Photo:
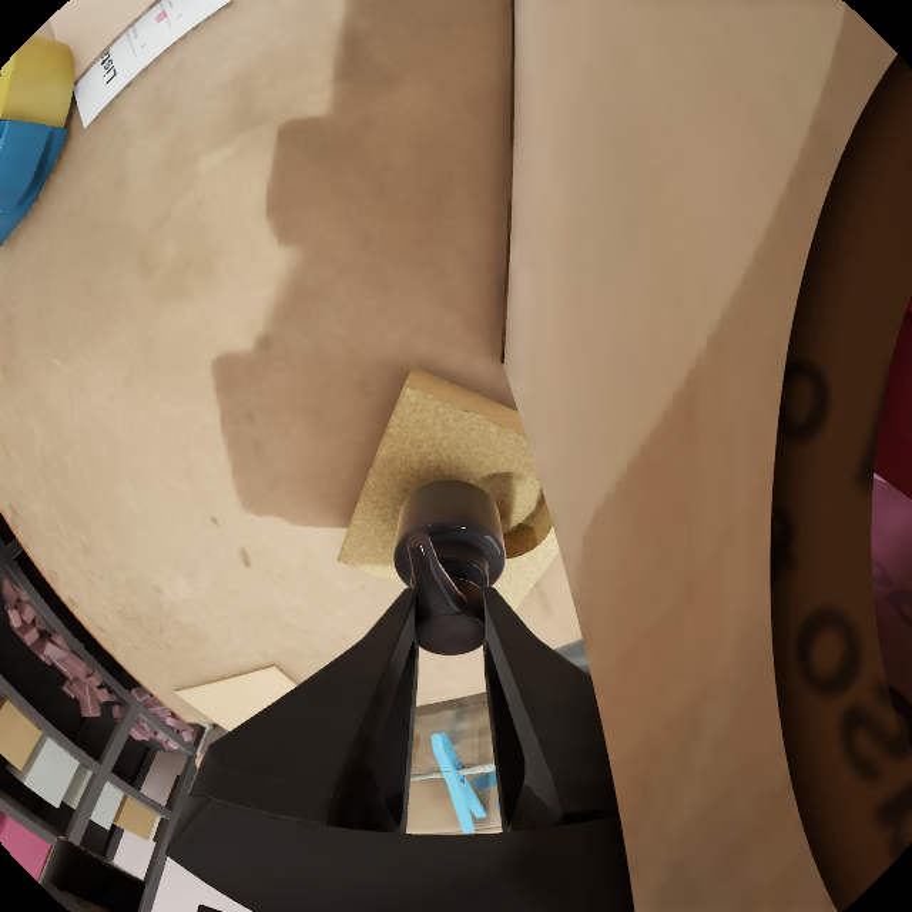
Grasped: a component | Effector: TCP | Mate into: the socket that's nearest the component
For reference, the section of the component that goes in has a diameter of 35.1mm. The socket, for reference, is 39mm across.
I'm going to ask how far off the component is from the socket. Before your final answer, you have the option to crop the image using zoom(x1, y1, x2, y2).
zoom(270, 370, 580, 680)
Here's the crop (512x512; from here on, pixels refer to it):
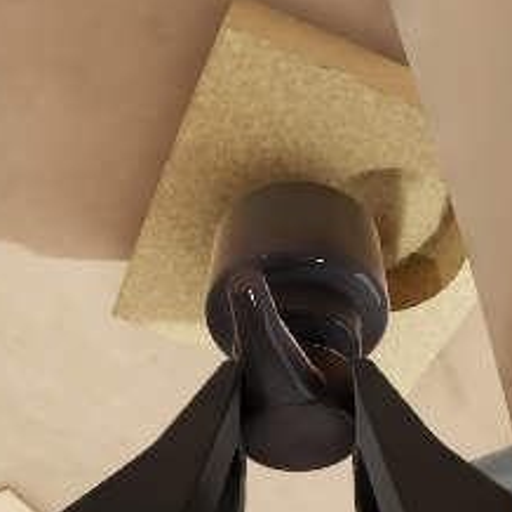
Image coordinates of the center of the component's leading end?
(296, 250)
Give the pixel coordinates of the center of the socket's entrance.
(385, 245)
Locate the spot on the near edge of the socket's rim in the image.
(382, 167)
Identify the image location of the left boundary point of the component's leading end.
(215, 256)
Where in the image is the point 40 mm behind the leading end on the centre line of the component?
(297, 397)
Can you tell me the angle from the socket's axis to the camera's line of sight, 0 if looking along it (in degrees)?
34 degrees
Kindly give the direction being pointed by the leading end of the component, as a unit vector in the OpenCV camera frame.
[-0.02, -0.49, 0.87]
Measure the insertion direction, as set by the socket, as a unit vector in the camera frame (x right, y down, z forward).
[0.00, -0.42, 0.91]
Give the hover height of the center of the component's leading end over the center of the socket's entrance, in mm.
6 mm
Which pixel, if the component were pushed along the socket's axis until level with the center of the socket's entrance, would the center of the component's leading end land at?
(297, 234)
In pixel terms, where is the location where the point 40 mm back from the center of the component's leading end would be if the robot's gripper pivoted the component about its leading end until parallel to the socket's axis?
(293, 385)
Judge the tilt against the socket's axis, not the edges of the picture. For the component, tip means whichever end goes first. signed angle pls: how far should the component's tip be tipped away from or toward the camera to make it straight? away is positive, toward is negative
+4°
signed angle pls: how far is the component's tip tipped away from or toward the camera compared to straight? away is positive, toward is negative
-4°
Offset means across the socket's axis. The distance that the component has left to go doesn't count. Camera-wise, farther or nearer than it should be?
Nearer
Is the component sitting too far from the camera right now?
No
